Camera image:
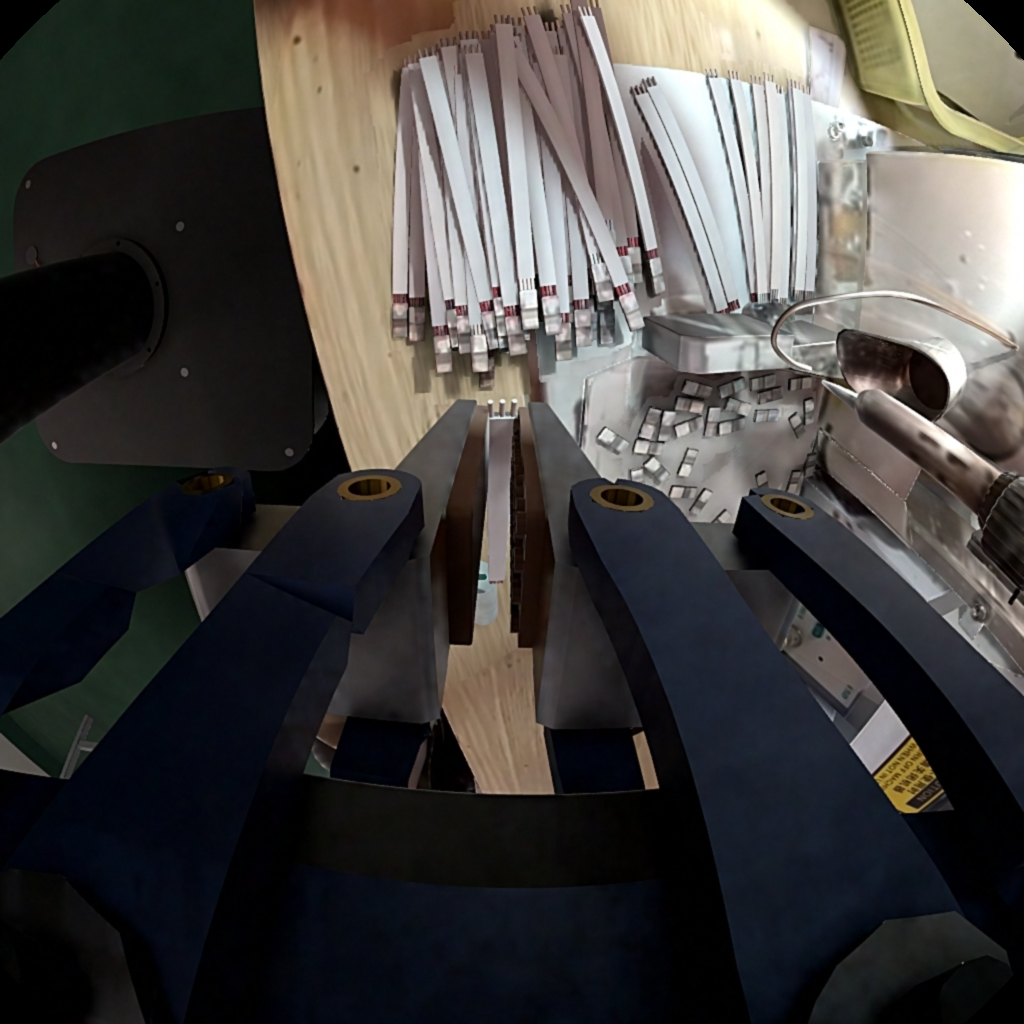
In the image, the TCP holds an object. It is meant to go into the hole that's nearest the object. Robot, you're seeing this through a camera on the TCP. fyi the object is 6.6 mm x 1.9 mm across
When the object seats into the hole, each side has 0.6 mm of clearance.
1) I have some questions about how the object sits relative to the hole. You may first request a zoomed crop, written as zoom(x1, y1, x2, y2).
zoom(450, 540, 570, 660)
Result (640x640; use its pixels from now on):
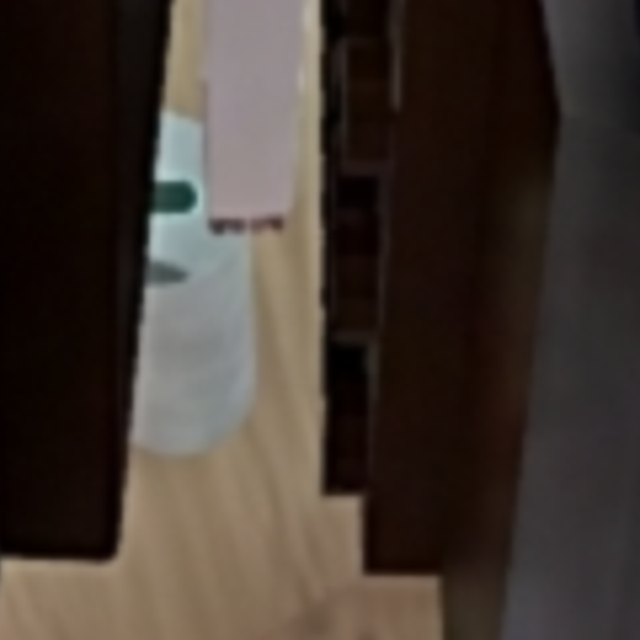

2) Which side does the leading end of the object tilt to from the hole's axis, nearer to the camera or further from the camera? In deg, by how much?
further, 2°

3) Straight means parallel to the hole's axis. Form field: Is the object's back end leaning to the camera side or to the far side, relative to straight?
The back end leans 2° to the camera side.

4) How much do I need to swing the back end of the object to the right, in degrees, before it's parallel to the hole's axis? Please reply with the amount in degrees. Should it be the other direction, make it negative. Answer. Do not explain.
-1

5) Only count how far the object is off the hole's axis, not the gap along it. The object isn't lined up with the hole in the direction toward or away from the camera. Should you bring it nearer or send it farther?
Farther

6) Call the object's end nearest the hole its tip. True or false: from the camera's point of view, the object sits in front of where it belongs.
True

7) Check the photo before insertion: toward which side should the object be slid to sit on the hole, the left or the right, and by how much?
The left, 7.4 mm
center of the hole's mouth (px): (152, 198)
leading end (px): (247, 226)
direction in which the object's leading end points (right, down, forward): [-0.04, 0.45, 0.89]
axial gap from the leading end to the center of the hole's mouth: 17.8 mm
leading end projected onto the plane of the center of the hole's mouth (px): (250, 301)
